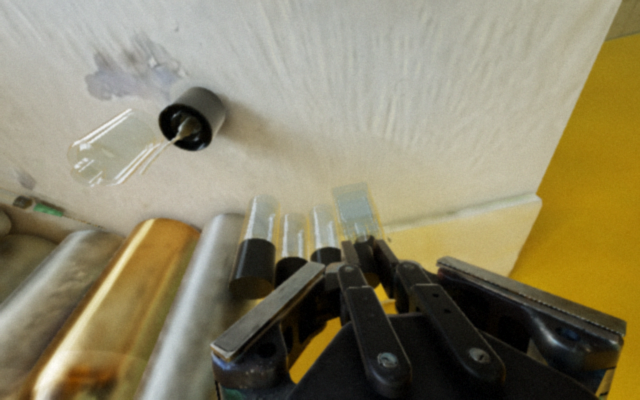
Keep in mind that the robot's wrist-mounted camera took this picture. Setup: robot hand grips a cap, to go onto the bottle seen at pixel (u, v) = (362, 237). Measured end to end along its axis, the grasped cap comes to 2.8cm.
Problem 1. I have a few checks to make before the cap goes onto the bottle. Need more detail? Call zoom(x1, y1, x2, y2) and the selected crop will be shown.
zoom(300, 200, 400, 300)
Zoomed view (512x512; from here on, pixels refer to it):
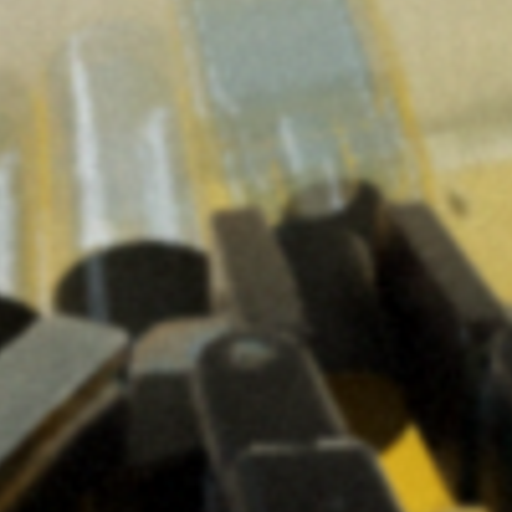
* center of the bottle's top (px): (318, 191)
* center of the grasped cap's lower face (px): (300, 267)
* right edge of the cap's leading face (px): (366, 252)
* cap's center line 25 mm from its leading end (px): (335, 407)
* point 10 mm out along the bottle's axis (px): (332, 240)
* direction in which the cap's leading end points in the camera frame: [-0.04, -0.53, 0.85]
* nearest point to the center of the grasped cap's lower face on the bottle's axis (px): (343, 283)
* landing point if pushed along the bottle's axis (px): (278, 175)
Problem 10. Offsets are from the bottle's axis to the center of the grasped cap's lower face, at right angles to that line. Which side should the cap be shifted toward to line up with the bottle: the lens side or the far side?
the far side
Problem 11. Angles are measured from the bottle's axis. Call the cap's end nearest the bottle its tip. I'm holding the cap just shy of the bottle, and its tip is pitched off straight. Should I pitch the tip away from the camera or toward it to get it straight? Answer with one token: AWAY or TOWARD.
TOWARD
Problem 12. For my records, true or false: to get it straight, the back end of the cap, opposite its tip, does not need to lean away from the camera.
False
